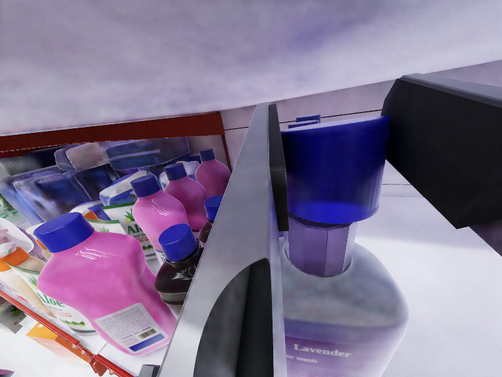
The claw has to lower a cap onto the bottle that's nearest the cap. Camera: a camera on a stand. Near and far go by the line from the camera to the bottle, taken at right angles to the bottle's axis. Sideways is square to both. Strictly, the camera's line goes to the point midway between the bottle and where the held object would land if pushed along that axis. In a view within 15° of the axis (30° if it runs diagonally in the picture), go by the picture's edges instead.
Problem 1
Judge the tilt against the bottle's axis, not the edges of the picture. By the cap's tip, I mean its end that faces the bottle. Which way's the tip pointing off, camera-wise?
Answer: Toward the camera.

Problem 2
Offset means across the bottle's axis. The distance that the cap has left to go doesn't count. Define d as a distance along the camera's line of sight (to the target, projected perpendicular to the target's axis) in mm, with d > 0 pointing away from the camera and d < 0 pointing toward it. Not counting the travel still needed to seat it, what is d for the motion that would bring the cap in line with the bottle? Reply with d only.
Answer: -1.8

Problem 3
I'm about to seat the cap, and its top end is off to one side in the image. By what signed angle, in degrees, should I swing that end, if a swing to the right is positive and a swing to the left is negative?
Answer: 2°

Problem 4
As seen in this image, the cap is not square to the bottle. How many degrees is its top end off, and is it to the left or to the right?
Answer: 2 degrees, to the left

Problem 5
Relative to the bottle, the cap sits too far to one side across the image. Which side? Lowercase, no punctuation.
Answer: right

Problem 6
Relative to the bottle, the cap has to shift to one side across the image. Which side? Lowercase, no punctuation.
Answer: left
